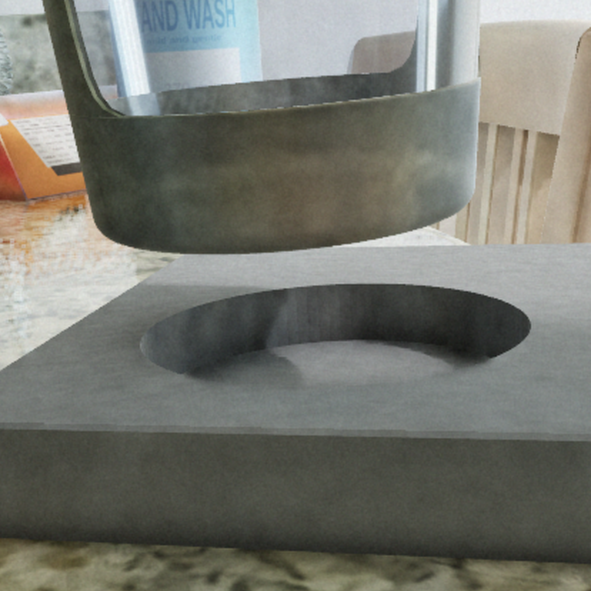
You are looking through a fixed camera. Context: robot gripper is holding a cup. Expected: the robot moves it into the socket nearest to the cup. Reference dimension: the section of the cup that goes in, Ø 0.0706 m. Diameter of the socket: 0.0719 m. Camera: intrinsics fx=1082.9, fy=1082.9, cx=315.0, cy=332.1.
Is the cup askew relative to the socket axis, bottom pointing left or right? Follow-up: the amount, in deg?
Right, 1°
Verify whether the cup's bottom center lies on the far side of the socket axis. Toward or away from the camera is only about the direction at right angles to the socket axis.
Yes
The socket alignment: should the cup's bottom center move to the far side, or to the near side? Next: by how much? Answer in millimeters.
Near side, 2.2 mm
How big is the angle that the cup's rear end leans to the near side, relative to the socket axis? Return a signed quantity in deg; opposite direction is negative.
+1
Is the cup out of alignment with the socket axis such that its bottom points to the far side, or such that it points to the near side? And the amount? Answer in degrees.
Far side, 1°
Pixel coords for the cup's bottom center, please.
(285, 215)
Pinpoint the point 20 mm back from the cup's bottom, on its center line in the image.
(276, 104)
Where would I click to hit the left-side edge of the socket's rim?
(141, 337)
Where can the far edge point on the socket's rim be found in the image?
(328, 284)
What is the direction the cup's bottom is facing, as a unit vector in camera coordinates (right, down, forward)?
[0.08, 0.95, 0.29]
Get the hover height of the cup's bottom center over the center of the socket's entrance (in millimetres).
21.0 mm
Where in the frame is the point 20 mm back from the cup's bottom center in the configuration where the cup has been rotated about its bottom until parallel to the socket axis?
(278, 104)
